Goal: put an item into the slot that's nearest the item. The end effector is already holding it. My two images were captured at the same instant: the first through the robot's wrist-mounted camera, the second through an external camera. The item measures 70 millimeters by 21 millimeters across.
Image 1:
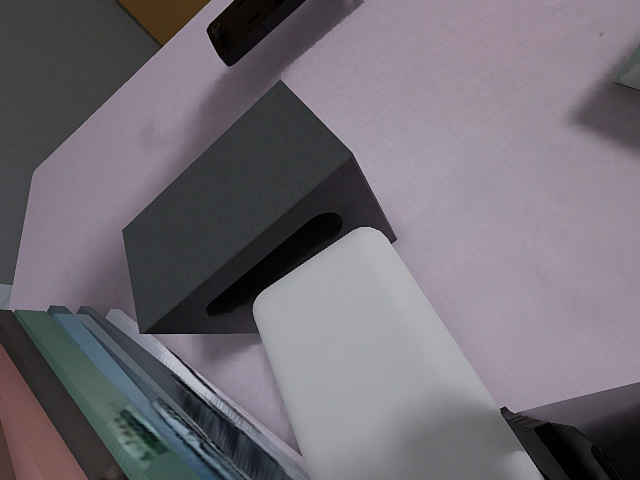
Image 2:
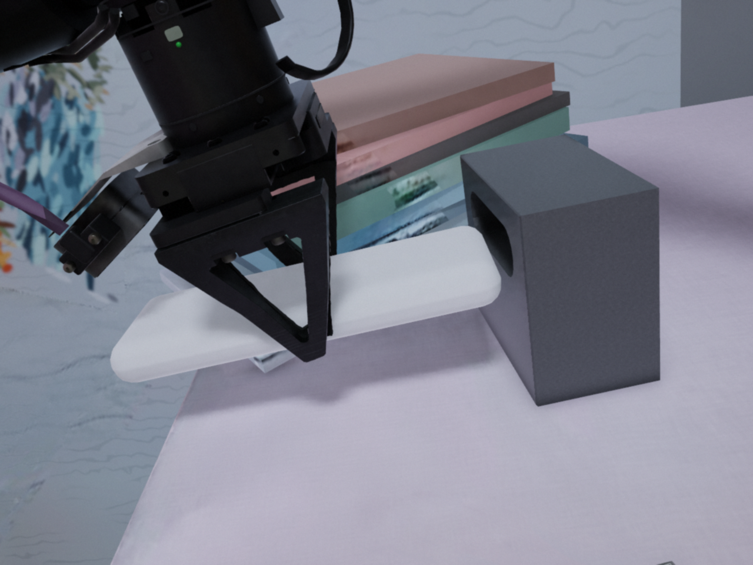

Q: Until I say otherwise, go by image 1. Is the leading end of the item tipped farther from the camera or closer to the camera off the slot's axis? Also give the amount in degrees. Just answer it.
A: Closer, 6°
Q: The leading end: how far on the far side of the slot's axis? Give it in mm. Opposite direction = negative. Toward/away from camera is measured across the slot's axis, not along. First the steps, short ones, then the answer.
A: Image 1: leading end at [309, 262], slot at [275, 269]
Image 2: leading end at [492, 258], slot at [490, 231]
Let g be the gap along the axis, d the offset away from image 1's camera, and s the offset to the right in image 1
s ≈ 14.5 mm
In image 1 it looks 4.3 mm out along the axis: 0.88 g + 0.48 d - 0.03 s = 4.3
In image 2 it looks 12.7 mm across the axis (down is positive): 0.75 d + 0.66 s = 12.7
Solving: g = 3.1 mm, d = 4.2 mm
Answer: 4.2
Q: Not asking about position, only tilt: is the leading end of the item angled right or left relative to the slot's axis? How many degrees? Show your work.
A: Leading end at [309, 262]
50 mm back along its center line: [363, 373]
If it were straight, that would be at [373, 367]
The difference has a component of 11.3 px left
At about 2.71 px/mm, that's 11.3 / 2.71 = 4.2 mm
Its back end leans asin(4.2 / 50) = 5° that way, so its leading end points right
Answer: Right, 5°
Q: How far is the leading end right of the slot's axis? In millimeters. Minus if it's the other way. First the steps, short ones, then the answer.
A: Leading end at [309, 262], slot at [275, 269]
Gap along the axis ≈ 3.2 mm
Pushed straight in, it lands at [305, 256]
Its miss has a component of 32.5 px right
Scale that way ≈ 2.24 px/mm
Offset = 32.5 / 2.24 = 14.5 mm
Answer: 14.5
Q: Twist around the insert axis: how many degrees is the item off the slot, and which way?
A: 3°, counterclockwise
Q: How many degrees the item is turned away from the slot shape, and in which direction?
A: 3° counterclockwise
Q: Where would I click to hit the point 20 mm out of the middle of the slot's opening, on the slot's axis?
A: [295, 307]
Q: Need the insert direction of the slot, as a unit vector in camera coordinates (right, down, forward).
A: [-0.49, -0.72, 0.49]
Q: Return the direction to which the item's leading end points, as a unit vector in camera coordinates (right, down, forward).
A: [-0.43, -0.81, 0.41]
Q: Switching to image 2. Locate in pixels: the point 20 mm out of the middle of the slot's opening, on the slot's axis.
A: [449, 239]
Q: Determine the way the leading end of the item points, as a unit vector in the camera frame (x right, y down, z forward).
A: [0.97, -0.22, -0.08]
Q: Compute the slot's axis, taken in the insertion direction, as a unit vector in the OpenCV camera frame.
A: [0.98, -0.20, 0.05]
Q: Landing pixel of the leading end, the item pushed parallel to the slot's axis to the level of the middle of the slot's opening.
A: [499, 257]
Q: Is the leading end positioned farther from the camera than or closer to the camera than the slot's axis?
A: Closer
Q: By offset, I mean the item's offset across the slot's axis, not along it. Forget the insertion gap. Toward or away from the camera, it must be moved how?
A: Away from the camera
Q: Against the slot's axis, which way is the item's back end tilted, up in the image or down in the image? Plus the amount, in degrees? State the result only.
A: Down, 1°
